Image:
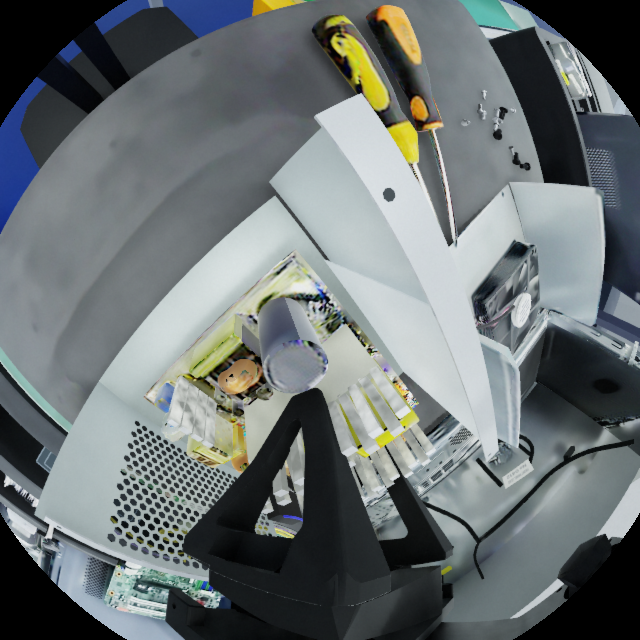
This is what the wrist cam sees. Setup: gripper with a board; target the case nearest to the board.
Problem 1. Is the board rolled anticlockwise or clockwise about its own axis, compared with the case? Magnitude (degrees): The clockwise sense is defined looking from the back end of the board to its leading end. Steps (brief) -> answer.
Across its leading end, its midline runs from (235, 450) to (376, 347)
Matched to the case, that would run from (234, 449) to (377, 349)
So it's rolled about 2° anticlockwise
Answer: 2° anticlockwise

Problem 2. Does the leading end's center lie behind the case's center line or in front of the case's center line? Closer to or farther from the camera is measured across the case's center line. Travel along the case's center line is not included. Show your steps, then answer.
Leading end at (298, 407), case at (261, 383)
Gap along the axis ≈ 9.9 mm
Pushed straight on, it lands at (294, 397)
Its miss has a component of 23.2 px away from the viewer
Scale that way ≈ 1.35 px/mm
Offset = 23.2 / 1.35 = 17.2 mm
Answer: behind

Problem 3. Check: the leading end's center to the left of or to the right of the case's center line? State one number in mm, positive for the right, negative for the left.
15.7

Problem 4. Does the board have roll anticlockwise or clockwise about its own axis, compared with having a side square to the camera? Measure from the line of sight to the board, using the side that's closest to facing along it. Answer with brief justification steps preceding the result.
Across its leading end, its midline runs from (235, 450) to (376, 347)
Square to the camera, that would run from (209, 427) to (386, 380)
So it's rolled about 29° anticlockwise
Answer: anticlockwise

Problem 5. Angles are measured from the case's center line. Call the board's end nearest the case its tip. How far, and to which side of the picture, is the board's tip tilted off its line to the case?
5° to the right

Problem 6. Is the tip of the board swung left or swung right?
It's swung right.

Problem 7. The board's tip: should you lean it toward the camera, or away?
away

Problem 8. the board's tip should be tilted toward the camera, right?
no

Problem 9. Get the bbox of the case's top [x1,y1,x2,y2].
[97, 194, 404, 482]

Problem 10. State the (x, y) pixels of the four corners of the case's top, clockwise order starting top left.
(275, 194), (404, 371), (262, 482), (97, 380)

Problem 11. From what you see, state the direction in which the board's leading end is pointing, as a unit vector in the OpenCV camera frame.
[-0.26, -0.43, 0.86]

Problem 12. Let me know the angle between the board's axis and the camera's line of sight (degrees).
46

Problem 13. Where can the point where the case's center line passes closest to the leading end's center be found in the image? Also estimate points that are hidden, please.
(264, 393)
